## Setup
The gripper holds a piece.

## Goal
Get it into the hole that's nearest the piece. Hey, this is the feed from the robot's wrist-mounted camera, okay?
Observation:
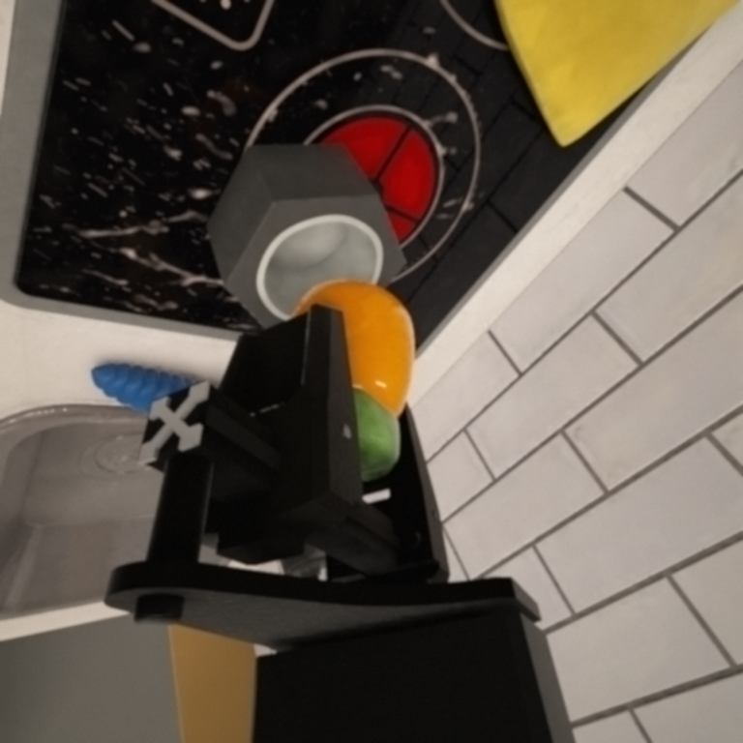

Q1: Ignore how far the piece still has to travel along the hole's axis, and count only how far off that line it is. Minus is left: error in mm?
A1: 3.8 mm
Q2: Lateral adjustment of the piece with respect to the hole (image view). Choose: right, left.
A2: Left
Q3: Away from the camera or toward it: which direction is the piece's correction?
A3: Away from the camera.
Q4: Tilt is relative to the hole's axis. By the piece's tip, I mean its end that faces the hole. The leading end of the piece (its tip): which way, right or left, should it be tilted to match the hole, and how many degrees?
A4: Left, 28°
